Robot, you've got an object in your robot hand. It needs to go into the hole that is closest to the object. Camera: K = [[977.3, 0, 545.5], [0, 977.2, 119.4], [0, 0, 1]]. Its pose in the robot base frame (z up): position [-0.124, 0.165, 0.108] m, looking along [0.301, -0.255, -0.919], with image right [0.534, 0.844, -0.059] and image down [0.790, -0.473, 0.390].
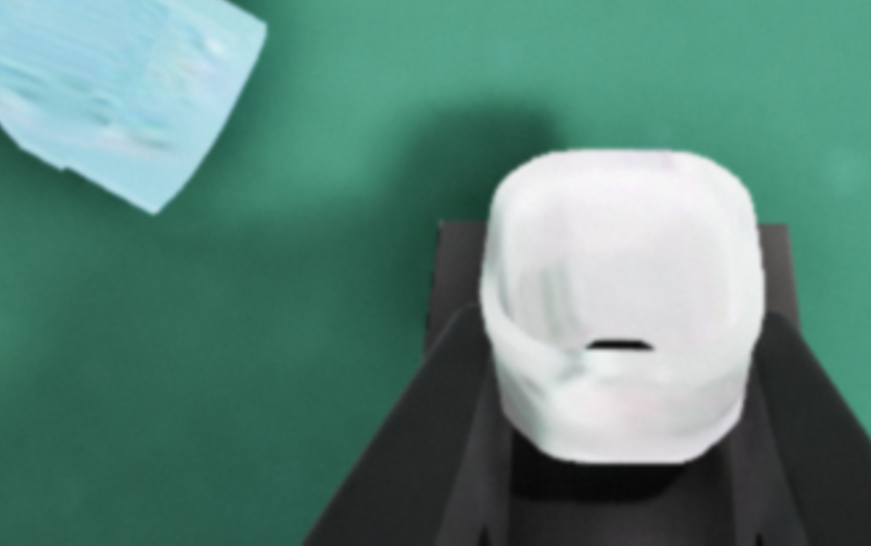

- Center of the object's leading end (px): (620, 373)
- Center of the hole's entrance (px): (583, 391)
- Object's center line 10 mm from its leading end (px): (620, 300)
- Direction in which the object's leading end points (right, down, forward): [0.05, 0.73, 0.68]
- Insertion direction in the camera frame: [0.05, 0.61, 0.79]
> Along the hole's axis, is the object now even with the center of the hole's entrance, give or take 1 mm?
No
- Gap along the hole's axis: 10.9 mm
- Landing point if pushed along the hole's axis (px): (619, 421)
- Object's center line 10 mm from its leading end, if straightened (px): (620, 320)
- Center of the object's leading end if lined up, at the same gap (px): (580, 342)
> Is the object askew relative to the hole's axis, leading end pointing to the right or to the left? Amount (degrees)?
0°
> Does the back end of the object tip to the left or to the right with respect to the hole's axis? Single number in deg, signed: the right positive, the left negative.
0
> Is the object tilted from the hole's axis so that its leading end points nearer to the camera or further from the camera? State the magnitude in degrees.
10° nearer
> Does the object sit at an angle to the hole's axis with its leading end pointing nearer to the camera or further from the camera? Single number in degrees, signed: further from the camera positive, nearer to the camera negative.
-10
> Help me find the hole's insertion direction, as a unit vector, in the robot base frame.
[0.75, -0.44, -0.49]
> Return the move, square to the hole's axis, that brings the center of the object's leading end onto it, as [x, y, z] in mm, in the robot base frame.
[-2.9, -2.2, -2.4]
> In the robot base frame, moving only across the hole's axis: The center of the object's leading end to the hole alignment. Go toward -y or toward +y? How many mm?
2.2 mm -y
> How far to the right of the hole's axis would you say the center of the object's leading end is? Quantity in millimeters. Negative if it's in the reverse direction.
3.3
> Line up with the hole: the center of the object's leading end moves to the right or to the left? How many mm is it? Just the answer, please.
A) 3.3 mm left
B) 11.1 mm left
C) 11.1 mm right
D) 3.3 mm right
A
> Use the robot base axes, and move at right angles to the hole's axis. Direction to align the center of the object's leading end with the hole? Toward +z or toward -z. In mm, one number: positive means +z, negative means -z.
-2.4
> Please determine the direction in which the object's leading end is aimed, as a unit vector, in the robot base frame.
[0.81, -0.48, -0.34]
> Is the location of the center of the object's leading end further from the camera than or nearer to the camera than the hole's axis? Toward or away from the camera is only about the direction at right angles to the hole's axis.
Nearer
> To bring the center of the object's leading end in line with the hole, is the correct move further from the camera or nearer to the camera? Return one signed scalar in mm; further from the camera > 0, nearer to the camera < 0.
2.9
